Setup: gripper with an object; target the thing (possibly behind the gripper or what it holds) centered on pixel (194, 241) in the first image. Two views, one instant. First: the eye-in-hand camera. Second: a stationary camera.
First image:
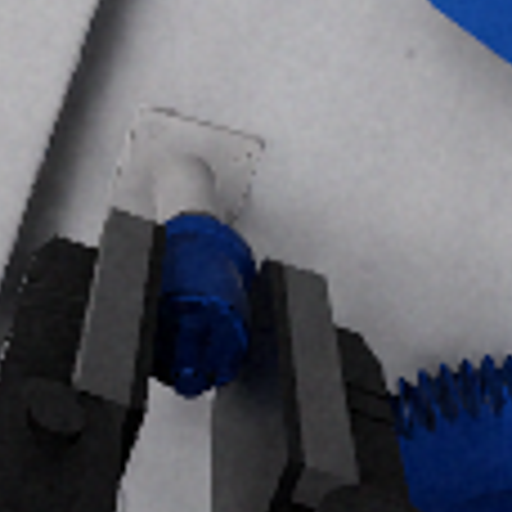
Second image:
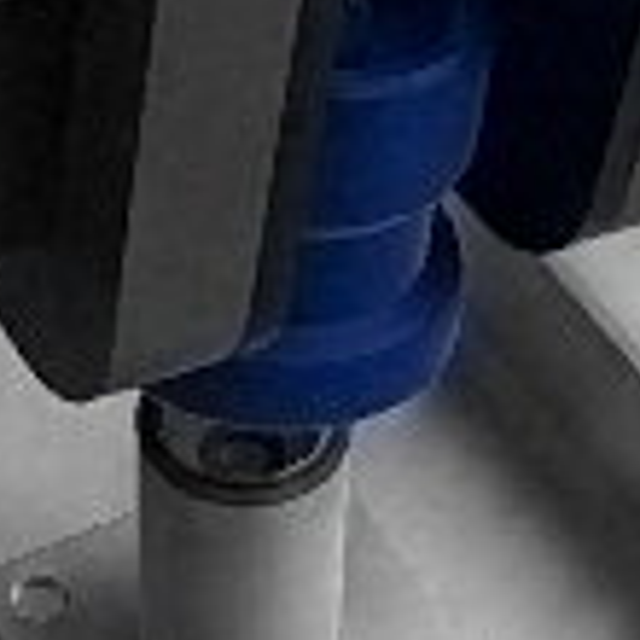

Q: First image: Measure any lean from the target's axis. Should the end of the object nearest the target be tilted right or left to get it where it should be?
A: left
